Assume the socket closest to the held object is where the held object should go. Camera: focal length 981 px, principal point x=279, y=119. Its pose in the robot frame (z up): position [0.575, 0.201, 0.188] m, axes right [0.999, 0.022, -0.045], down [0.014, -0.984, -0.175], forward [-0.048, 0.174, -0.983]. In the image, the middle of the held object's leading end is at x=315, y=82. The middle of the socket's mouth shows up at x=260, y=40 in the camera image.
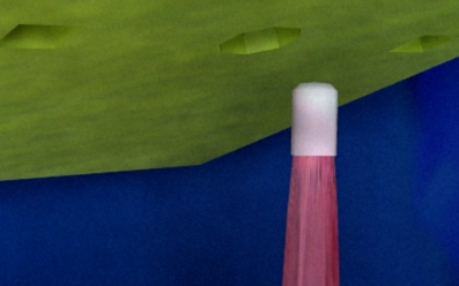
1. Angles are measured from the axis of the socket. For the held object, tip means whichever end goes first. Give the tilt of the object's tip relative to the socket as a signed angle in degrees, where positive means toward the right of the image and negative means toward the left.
+13°
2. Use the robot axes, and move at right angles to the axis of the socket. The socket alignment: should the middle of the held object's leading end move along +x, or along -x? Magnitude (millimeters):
5.0 mm -x
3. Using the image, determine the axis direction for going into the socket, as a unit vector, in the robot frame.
[-0.22, 0.98, 0.00]
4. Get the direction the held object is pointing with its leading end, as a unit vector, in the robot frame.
[0.01, 0.99, 0.17]
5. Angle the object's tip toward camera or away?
away
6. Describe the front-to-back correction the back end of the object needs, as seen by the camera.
Leaning toward the camera
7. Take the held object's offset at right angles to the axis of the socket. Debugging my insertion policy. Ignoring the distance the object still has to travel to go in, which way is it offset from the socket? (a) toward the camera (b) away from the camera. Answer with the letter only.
b
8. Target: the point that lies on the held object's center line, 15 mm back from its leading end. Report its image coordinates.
x=312, y=214
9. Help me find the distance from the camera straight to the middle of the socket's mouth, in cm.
11.0 cm
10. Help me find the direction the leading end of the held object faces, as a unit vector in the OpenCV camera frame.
[0.02, -1.00, 0.01]
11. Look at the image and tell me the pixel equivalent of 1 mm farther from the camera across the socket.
2.3
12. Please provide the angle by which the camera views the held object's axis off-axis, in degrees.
87
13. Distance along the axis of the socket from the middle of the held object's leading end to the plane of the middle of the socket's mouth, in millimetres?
5.4 mm
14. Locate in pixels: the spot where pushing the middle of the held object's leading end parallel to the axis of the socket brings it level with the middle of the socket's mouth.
x=305, y=36
